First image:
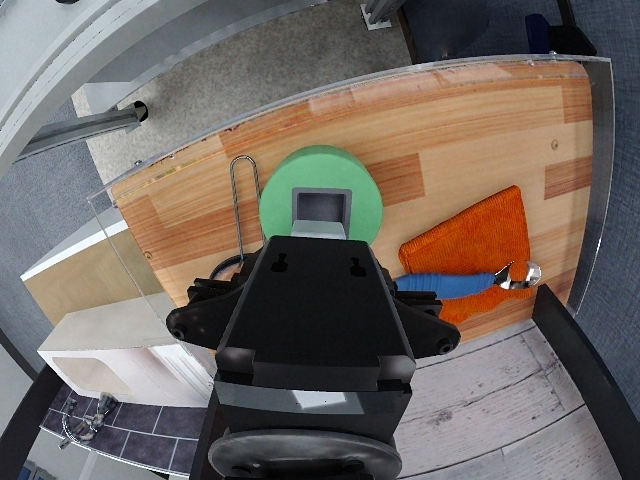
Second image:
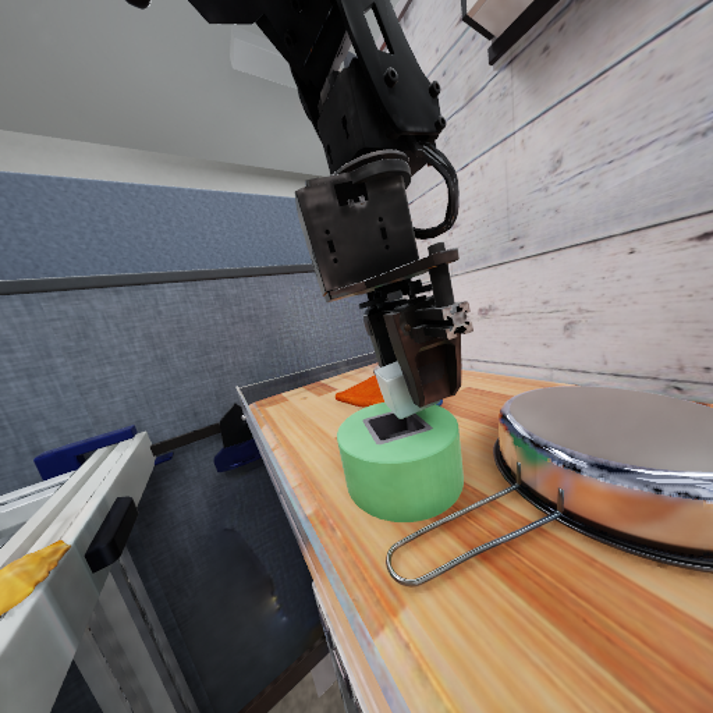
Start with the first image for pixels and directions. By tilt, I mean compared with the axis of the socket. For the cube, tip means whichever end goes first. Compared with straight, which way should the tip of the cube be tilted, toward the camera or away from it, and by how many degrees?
Toward the camera, 10°
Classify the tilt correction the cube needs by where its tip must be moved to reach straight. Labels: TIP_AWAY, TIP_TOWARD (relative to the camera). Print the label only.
TIP_TOWARD
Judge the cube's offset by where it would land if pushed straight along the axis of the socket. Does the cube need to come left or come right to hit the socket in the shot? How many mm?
Right, 2.2 mm
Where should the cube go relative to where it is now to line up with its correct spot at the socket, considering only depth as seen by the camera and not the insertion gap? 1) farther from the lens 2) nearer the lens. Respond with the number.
2
